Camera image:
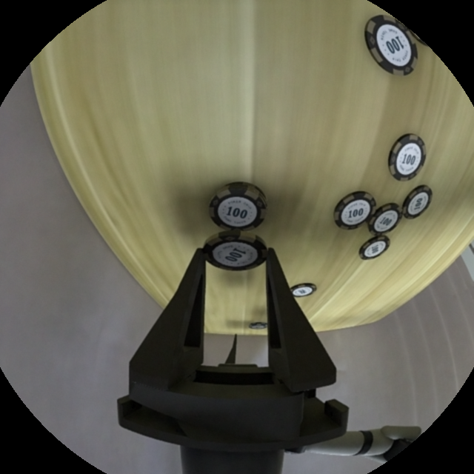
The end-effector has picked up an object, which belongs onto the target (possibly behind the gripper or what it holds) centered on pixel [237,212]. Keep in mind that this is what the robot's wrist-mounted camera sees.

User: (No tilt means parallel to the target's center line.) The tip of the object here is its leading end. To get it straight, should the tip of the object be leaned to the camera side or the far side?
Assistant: Lean it 3.3° to the far side.

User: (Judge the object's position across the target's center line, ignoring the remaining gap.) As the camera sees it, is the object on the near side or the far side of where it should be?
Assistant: the far side

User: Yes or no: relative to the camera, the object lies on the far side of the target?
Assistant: Yes

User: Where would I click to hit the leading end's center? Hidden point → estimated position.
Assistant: [235, 251]

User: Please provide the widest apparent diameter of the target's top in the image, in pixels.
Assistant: 57 px

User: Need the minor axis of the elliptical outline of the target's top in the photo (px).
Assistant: 44 px

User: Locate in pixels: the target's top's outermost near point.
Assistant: [238, 188]

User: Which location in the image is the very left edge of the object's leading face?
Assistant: [202, 249]

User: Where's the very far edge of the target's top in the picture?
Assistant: [236, 232]

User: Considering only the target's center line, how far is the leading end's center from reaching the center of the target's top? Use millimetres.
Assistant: 28.6 mm

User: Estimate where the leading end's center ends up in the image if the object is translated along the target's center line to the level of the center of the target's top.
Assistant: [237, 219]
